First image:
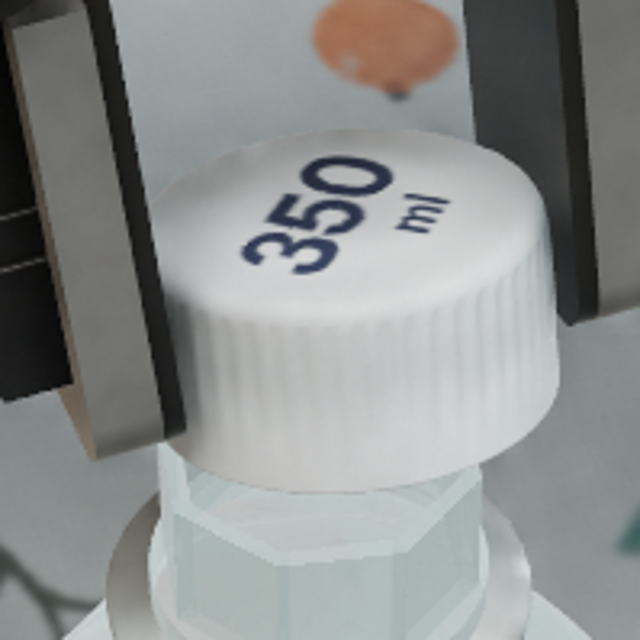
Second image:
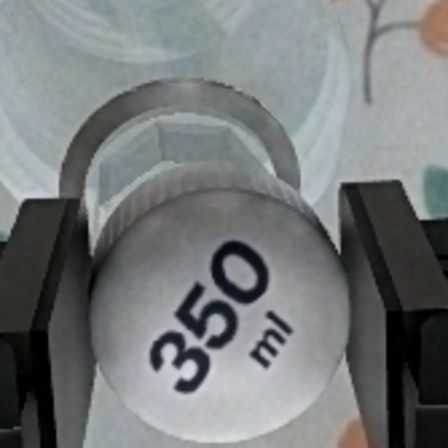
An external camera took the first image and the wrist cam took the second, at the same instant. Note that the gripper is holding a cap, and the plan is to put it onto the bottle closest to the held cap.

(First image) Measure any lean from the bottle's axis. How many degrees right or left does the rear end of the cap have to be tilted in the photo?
5° right.

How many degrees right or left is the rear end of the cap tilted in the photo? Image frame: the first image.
5° left.

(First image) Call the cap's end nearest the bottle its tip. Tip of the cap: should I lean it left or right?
Left.

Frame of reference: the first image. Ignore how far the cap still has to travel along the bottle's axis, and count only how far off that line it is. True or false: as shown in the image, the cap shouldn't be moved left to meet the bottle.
False

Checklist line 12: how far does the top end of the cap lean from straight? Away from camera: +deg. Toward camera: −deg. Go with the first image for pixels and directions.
14°
